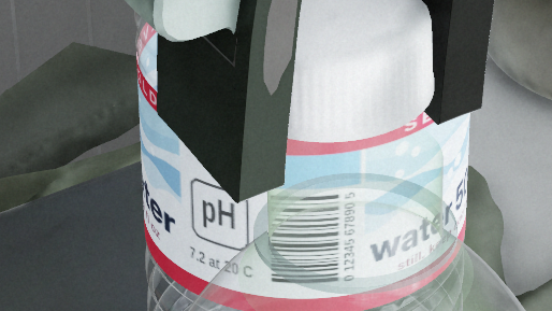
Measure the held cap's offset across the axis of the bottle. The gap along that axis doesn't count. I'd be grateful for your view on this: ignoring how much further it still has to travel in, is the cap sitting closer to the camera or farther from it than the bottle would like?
farther

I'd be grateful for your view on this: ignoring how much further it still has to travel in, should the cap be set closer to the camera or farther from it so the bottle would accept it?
closer

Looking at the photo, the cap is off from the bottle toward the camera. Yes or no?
No

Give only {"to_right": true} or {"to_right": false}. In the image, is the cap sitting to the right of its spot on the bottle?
{"to_right": false}
